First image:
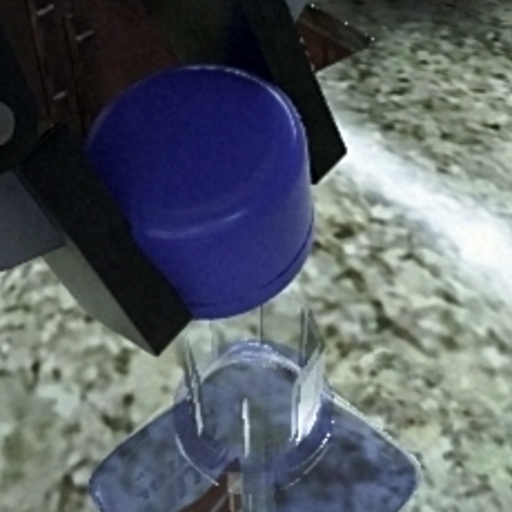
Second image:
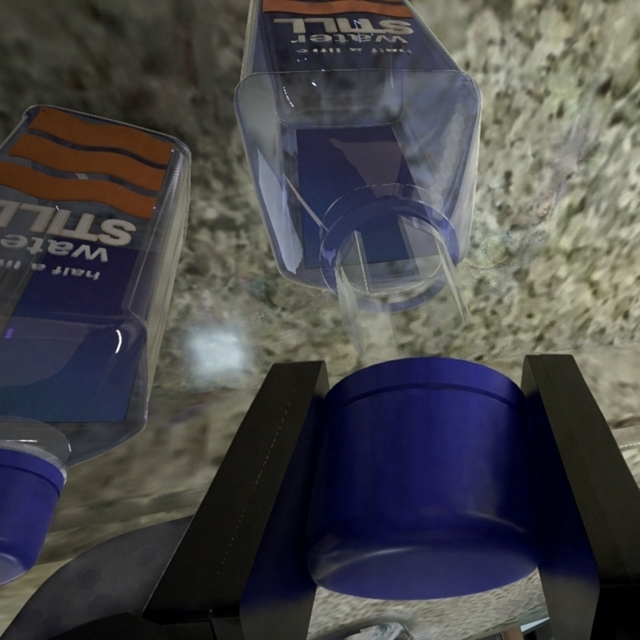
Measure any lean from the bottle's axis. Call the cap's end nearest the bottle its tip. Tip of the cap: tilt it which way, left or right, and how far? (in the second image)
13° to the left
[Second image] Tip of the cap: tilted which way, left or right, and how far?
13° to the right
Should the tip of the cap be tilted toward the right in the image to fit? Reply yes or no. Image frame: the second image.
no
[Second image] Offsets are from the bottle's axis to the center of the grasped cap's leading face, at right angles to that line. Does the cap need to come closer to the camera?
No.
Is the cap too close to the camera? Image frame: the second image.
Yes.
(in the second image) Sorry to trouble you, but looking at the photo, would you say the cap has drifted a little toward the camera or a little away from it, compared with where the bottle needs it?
toward
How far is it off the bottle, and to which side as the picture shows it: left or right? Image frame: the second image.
1.6 mm to the left
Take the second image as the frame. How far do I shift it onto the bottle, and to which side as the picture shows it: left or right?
1.6 mm to the right
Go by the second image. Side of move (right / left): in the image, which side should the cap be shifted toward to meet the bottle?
Right
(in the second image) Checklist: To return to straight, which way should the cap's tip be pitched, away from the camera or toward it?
The tip should be pitched 2° away from the camera.
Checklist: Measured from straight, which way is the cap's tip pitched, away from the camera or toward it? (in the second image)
The tip is pitched 2° toward the camera.
